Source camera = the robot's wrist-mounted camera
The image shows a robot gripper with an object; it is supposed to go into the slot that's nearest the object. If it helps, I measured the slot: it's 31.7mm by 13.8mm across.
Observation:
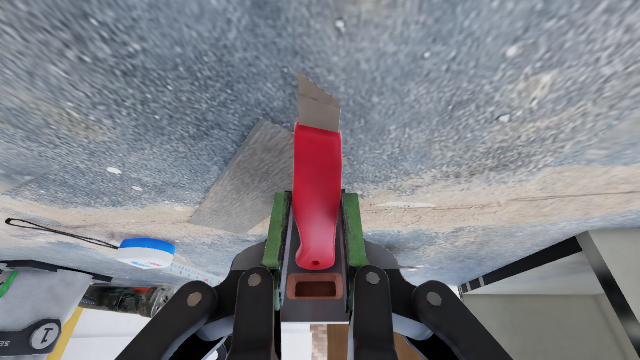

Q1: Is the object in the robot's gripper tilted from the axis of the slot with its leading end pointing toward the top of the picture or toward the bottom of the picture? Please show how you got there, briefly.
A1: Leading end at (315, 265)
50 mm back along its center line: (315, 230)
If it were straight, that would be at (312, 244)
The difference has a component of 14.4 px toward the top of the picture
At about 1.79 px/mm, that's 14.4 / 1.79 = 8.0 mm
Its tail end leans asin(8.0 / 50) = 9° that way, so its leading end points toward the bottom of the picture
Final answer: Down
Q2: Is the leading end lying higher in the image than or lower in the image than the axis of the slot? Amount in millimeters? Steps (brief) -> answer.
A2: Leading end at (315, 265), slot at (314, 285)
Gap along the axis ≈ 2.9 mm
Pushed straight in, it lands at (315, 266)
Its miss has a component of 19.4 px toward the top of the picture
Scale that way ≈ 1.5 px/mm
Offset = 19.4 / 1.5 = 12.9 mm
Final answer: Higher, 12.9 mm
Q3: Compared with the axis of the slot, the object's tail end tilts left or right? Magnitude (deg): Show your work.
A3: Leading end at (315, 265)
50 mm back along its center line: (315, 230)
If it were straight, that would be at (312, 244)
The difference has a component of 1.9 px right
At about 1.83 px/mm, that's 1.9 / 1.83 = 1.0 mm
Its tail end leans asin(1.0 / 50) = 1° that way, so its leading end points left
Final answer: Right, 1°
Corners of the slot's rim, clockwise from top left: (292, 275), (337, 275), (338, 296), (291, 296)
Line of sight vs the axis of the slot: 8°
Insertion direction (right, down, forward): [0.01, 0.52, 0.85]
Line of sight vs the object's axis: 22°
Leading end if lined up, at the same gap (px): (314, 285)
